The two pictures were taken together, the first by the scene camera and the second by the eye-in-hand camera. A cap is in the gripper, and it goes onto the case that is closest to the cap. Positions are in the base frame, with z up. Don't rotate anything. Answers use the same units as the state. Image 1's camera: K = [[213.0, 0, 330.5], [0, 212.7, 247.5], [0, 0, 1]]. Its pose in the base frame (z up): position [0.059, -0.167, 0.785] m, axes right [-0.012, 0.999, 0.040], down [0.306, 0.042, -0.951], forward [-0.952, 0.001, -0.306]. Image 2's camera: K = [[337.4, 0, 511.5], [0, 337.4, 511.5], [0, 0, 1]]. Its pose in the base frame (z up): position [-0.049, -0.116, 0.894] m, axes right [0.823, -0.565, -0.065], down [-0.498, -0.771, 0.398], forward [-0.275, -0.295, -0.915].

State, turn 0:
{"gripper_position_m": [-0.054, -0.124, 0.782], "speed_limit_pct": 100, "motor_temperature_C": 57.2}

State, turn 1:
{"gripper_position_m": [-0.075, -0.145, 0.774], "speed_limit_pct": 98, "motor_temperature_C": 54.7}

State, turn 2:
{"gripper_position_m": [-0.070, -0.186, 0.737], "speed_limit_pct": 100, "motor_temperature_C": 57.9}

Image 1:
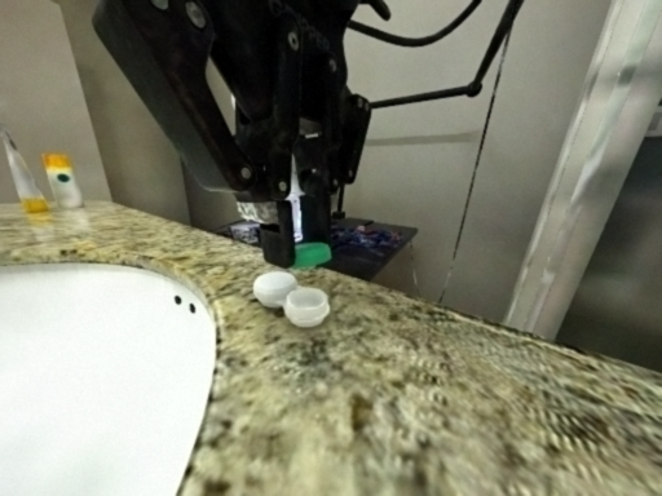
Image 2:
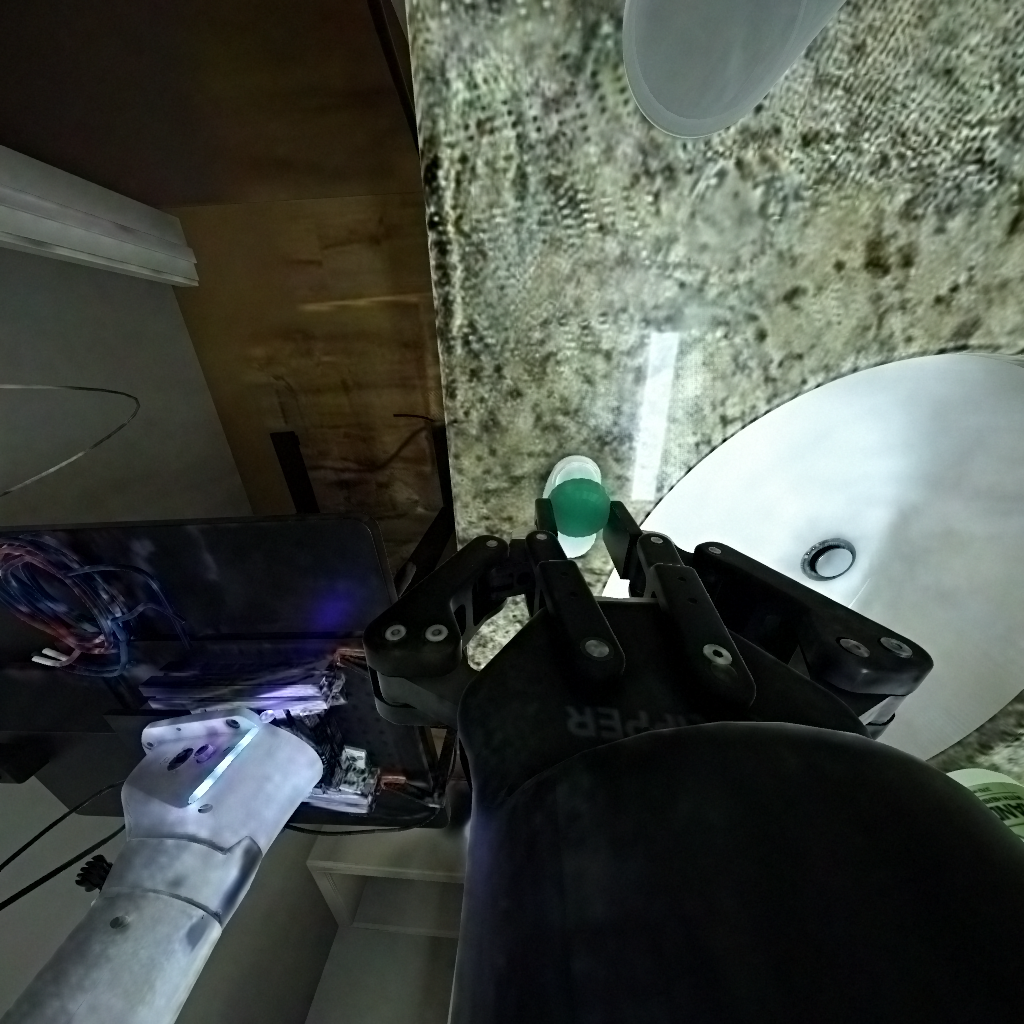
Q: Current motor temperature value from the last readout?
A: 57.9 C
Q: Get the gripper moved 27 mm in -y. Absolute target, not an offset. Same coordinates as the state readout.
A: [-0.070, -0.213, 0.737]
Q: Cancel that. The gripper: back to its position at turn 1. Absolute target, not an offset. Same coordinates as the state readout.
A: [-0.075, -0.145, 0.774]
